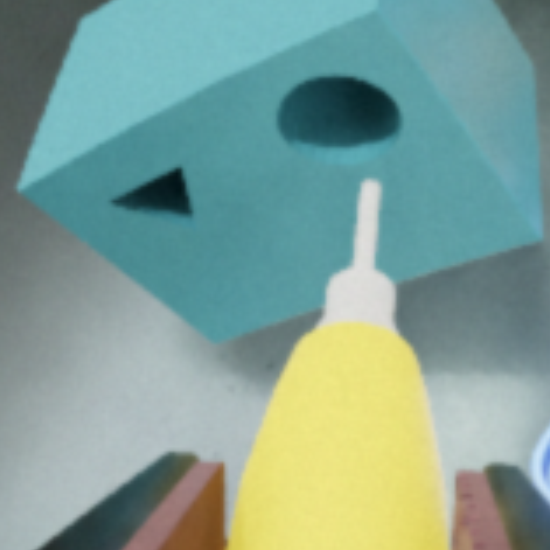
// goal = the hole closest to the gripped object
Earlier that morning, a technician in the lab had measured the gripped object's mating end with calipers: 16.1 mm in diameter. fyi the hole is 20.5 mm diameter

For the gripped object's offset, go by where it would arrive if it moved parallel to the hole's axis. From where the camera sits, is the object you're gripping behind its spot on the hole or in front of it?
In front

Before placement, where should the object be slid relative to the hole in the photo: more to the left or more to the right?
It should be slid more to the left.

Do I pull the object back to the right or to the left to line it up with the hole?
left

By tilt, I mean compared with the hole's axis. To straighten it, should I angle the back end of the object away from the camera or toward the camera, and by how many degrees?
Away from the camera, 9 degrees
